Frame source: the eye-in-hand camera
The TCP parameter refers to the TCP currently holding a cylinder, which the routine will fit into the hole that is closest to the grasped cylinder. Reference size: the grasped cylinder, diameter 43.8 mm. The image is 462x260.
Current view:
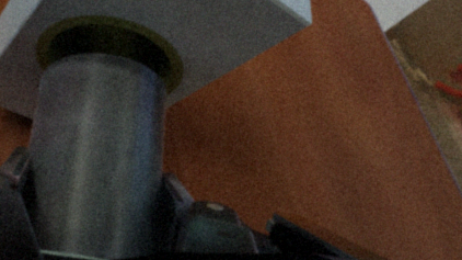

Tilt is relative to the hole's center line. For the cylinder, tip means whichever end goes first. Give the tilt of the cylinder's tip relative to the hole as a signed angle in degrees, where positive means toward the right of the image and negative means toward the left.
-3°

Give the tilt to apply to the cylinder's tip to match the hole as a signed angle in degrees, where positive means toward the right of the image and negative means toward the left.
+3°

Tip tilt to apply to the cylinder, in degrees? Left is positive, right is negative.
-3°

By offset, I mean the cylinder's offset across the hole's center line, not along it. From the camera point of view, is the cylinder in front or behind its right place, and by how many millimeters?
Behind, 2.5 mm

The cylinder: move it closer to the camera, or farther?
Closer
